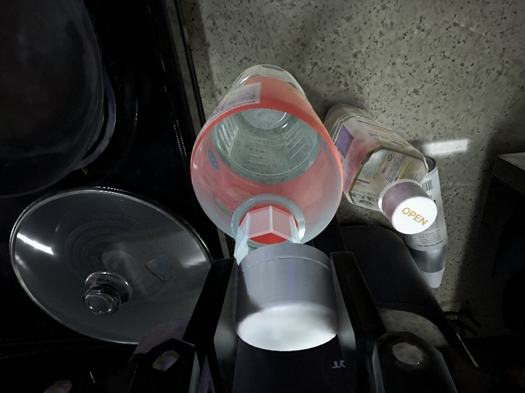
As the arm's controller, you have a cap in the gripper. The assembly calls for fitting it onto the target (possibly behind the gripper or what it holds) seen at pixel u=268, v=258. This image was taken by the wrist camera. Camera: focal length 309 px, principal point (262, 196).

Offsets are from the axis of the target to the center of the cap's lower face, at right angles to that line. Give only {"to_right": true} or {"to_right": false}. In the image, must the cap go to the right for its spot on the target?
{"to_right": false}
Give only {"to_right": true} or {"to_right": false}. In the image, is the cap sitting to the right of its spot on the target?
{"to_right": true}
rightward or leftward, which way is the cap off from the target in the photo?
rightward
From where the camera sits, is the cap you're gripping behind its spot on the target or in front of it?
In front
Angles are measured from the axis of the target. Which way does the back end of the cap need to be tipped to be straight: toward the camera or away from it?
The back end needs to be tipped toward the camera.
